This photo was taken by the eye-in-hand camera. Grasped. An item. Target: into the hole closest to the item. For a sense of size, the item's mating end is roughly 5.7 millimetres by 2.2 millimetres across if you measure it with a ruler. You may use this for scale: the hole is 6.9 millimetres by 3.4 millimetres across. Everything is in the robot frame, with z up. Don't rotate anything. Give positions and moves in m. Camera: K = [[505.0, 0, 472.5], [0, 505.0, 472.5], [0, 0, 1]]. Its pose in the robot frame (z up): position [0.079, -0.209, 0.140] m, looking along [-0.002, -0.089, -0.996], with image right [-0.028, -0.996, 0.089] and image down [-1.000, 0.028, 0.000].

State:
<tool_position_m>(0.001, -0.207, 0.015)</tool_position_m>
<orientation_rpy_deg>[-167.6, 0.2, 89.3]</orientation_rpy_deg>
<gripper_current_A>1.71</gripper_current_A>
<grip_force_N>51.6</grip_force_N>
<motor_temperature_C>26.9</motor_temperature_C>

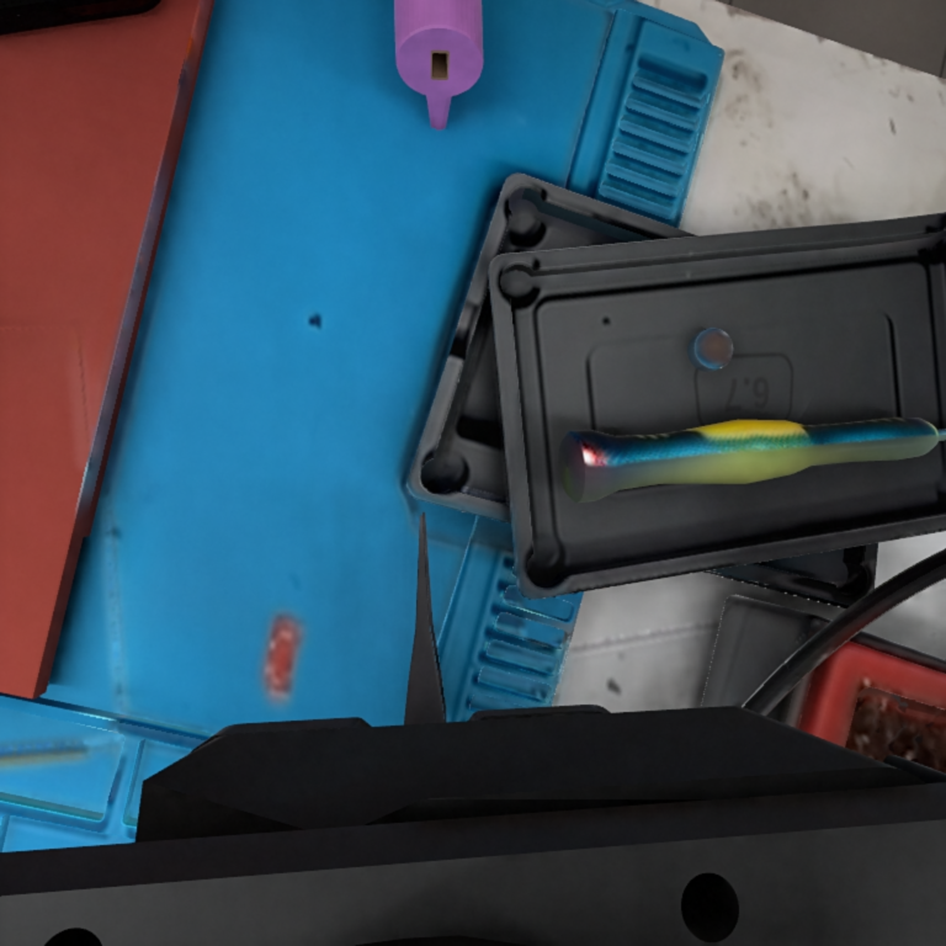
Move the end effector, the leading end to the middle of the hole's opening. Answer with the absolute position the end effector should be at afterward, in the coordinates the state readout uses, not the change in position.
(0.103, -0.214, 0.017)
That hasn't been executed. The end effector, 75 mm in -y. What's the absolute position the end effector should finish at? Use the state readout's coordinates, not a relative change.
(0.001, -0.282, 0.015)
